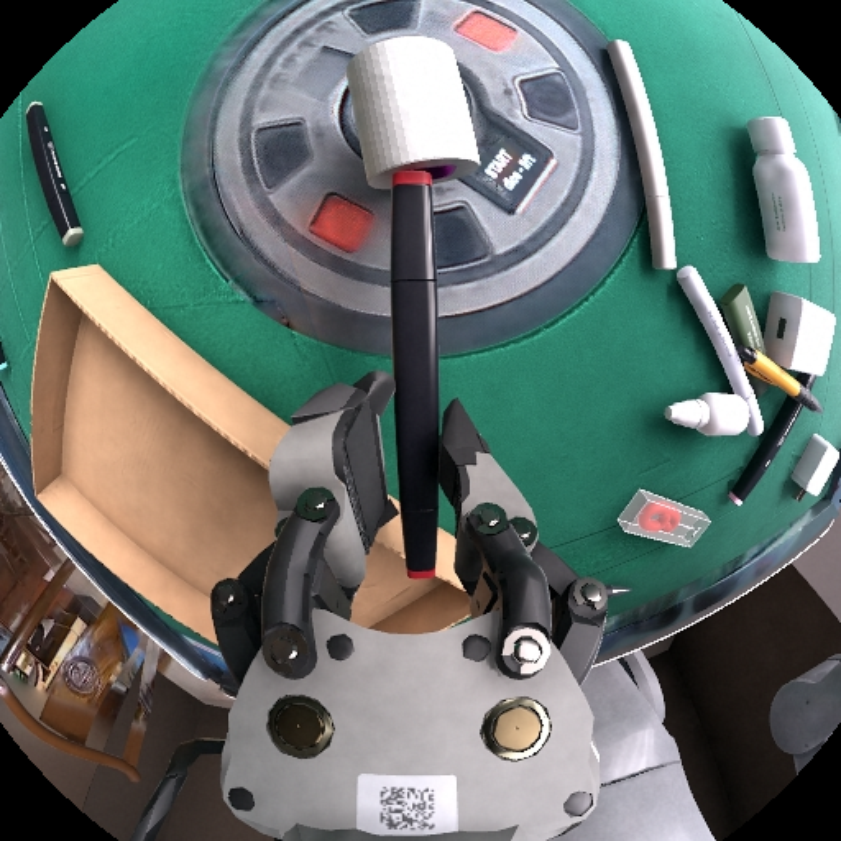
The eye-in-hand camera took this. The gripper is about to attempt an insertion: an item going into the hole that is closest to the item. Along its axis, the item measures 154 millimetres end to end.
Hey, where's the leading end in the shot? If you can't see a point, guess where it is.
[411, 175]

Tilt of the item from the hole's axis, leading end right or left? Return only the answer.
Right

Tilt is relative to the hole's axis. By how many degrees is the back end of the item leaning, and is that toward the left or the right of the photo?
9°, toward the left.

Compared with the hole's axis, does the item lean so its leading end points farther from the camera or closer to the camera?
Farther

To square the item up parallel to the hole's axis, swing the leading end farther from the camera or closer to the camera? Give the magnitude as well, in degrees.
Closer, 7 degrees

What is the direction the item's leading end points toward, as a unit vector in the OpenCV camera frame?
[-0.02, -0.95, -0.32]

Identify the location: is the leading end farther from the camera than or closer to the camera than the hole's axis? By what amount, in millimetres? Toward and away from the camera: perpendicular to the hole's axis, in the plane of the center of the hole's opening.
Hard to tell from this view: probably between 11.0 mm closer and 0.0 mm. I'd look again from closer, or from another side.

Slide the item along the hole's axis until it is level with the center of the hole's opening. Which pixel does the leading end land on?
[410, 172]

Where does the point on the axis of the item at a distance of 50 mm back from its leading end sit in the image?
[414, 321]

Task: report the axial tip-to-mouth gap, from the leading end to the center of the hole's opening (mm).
1.2 mm

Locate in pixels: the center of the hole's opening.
[424, 174]
